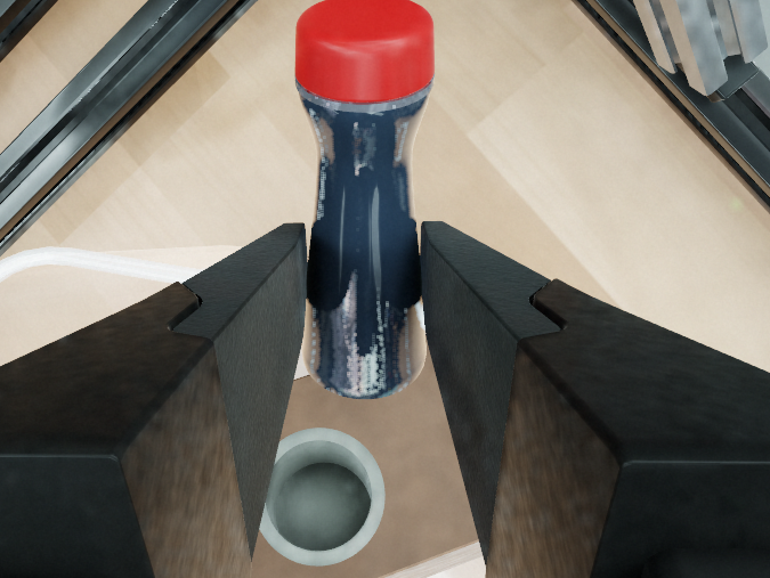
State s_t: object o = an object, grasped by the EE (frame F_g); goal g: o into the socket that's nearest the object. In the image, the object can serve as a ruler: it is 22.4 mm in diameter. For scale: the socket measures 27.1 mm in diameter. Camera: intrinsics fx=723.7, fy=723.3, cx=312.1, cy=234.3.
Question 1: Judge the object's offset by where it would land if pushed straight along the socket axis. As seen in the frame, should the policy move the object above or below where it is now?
Below
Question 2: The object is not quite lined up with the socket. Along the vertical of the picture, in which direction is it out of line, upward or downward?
Upward
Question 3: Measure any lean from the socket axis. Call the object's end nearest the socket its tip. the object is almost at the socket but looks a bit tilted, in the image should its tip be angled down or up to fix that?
its tip should be angled up.
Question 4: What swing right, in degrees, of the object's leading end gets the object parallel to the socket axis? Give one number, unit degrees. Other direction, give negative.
2
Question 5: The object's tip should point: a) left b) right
b
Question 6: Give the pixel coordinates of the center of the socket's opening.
(318, 493)
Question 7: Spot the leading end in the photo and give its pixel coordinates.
(363, 353)
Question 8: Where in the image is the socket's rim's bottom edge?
(318, 551)
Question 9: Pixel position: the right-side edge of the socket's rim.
(371, 492)
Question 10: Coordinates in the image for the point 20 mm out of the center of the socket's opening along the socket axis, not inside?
(312, 474)
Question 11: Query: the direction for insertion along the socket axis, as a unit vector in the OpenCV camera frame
[0.08, 0.53, 0.85]
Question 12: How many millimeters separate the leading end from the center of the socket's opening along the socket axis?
Unclear when looking along the axis: about 59 to 79 mm. A look from the side would settle it.
